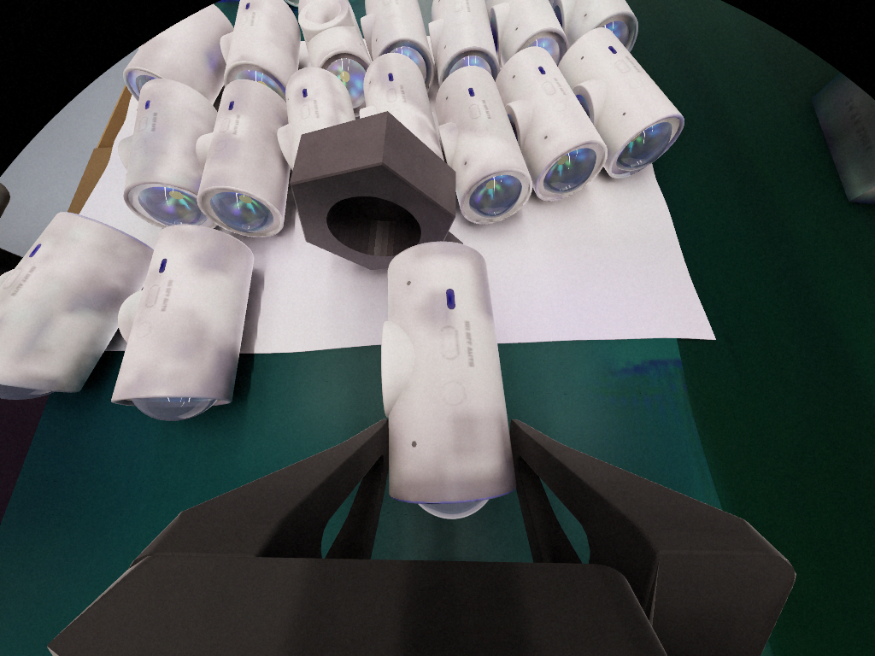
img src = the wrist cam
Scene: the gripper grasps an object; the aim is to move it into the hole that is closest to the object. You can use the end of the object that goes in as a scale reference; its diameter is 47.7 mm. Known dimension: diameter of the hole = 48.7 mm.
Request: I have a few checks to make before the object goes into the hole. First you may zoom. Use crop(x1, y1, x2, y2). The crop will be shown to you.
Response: crop(100, 60, 640, 600)
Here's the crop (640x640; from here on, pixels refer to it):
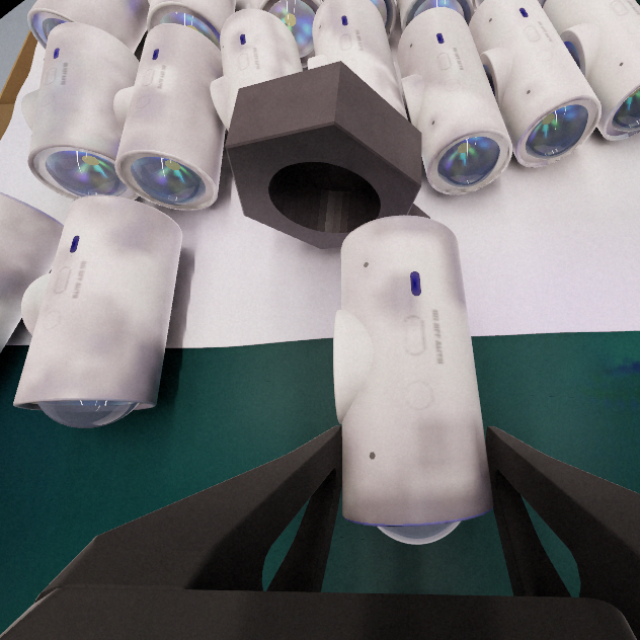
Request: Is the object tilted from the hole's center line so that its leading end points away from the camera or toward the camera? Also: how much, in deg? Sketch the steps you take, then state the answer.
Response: Leading end at [399, 248]
50 mm back along its center line: [407, 368]
If it were straight, that would be at [396, 368]
The difference has a component of 0.7 px toward the camera
At about 0.64 px/mm, that's 0.7 / 0.64 = 1.1 mm
Its tail end leans asin(1.1 / 50) = 1° that way, so its leading end points away from the camera
So: away, 1°
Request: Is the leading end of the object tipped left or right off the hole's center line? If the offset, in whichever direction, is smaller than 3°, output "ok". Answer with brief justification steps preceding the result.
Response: Leading end at [399, 248]
50 mm back along its center line: [407, 368]
If it were straight, that would be at [396, 368]
The difference has a component of 11.1 px right
At about 2.7 px/mm, that's 11.1 / 2.7 = 4.1 mm
Its tail end leans asin(4.1 / 50) = 5° that way, so its leading end points left
So: left
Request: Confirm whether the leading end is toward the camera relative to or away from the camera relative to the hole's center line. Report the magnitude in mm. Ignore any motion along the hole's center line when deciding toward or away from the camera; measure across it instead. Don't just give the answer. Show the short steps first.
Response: Leading end at [399, 248], hole at [326, 202]
Gap along the axis ≈ 24.8 mm
Pushed straight in, it lands at [400, 199]
Its miss has a component of 11.8 px toward the camera
Scale that way ≈ 1.44 px/mm
Offset = 11.8 / 1.44 = 8.2 mm
So: toward, 8.2 mm
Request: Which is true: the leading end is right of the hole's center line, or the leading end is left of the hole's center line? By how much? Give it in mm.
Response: right, 32.6 mm
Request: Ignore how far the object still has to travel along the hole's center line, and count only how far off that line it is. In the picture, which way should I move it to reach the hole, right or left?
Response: left
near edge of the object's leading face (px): [409, 213]
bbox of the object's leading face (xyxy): [341, 213, 457, 275]
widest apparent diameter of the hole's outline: 113 px
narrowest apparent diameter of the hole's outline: 68 px
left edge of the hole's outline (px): [269, 196]
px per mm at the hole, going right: 2.3
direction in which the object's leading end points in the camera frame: [-0.06, -0.94, 0.34]
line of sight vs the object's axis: 59°
